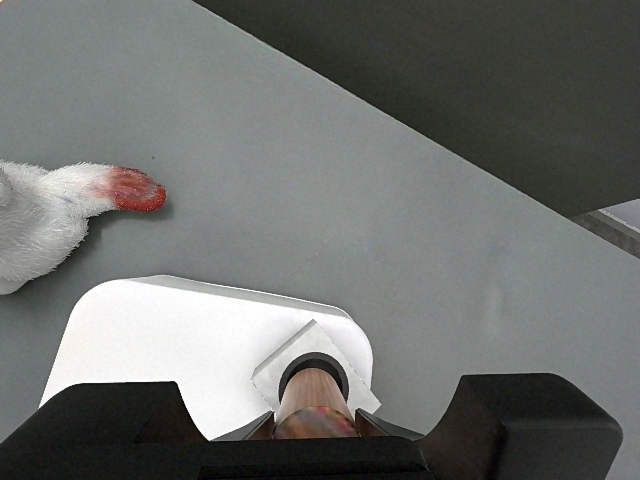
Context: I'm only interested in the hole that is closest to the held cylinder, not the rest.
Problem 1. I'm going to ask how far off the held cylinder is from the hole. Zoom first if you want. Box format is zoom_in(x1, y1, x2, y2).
zoom_in(220, 310, 390, 480)
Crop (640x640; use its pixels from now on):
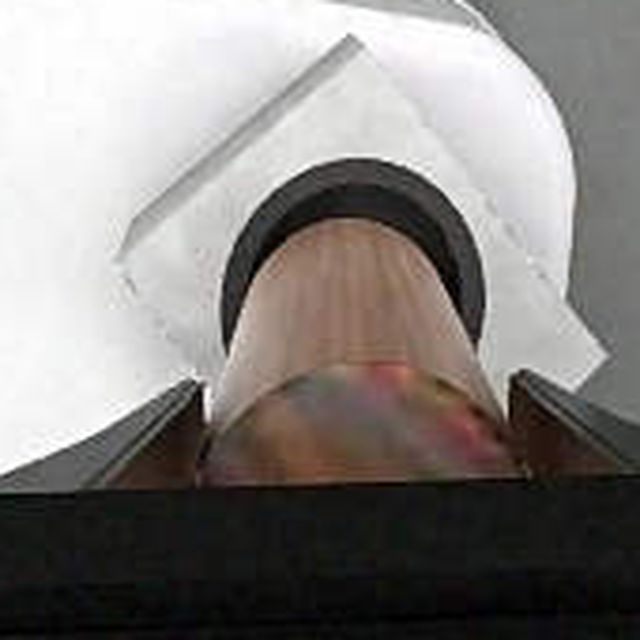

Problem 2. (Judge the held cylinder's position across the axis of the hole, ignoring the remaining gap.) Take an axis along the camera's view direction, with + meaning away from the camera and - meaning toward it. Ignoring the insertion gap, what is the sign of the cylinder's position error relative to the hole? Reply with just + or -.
+

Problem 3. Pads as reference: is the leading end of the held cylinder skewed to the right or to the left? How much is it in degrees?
Left, 1 degree

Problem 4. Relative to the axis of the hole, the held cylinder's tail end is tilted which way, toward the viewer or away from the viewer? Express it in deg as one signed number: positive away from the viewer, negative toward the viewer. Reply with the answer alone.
-6

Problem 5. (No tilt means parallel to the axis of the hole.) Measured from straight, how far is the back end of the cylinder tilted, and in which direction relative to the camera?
6°, toward the camera

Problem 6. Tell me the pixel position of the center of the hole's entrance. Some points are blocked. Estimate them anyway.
(355,300)

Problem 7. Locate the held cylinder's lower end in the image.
(346,336)

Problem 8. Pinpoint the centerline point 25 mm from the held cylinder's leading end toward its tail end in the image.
(349,376)

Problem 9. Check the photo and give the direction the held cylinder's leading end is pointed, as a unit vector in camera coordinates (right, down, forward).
[-0.05, 0.29, 0.95]

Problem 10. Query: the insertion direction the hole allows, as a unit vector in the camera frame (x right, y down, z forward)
[-0.13, 0.20, 0.97]

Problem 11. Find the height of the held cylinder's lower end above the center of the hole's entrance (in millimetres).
3.4 mm

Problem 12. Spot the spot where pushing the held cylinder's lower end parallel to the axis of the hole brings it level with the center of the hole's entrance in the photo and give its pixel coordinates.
(344,329)

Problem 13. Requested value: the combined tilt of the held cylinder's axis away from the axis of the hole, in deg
7 degrees
